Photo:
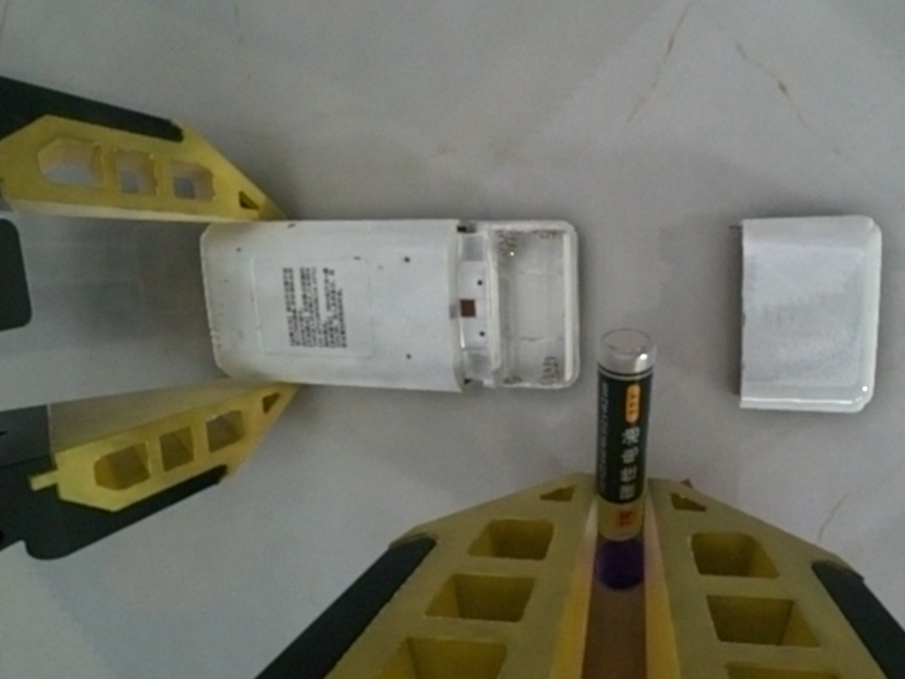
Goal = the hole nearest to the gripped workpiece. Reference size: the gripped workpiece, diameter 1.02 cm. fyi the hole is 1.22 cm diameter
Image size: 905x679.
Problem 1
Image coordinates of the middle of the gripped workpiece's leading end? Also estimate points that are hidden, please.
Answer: [618, 524]
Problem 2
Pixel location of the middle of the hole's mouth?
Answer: [621, 562]
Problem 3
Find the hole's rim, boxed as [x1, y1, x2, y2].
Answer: [596, 537, 647, 589]
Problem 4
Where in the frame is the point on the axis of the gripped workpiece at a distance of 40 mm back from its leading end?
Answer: [625, 362]
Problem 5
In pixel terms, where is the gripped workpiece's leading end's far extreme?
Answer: [615, 505]
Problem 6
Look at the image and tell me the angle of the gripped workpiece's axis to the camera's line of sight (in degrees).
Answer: 39°
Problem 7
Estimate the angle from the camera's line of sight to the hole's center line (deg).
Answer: 31°
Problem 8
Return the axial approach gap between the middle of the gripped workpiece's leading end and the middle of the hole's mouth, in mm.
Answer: 16.3 mm
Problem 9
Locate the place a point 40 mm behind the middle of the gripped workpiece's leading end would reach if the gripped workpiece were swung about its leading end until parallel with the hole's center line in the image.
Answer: [599, 372]
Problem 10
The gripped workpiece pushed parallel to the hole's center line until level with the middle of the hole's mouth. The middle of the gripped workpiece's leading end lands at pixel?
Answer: [623, 569]
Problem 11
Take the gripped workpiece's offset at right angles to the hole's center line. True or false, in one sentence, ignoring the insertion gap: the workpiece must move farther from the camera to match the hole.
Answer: True, it must move farther from the camera.
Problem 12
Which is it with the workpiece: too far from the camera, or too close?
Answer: Too close to the camera, 1.8 mm.
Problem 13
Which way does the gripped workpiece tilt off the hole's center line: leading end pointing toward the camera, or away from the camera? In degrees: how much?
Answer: toward, 4°
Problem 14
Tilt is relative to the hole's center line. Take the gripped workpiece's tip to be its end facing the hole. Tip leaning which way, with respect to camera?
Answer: Toward the camera.
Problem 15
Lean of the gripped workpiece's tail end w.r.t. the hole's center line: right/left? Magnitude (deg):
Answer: right, 7°
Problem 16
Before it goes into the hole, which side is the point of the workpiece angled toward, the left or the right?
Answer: It's angled toward the left.
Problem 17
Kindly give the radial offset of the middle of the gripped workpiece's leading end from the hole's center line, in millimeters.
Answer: 1.8 mm
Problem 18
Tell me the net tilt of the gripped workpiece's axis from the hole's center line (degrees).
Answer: 8°
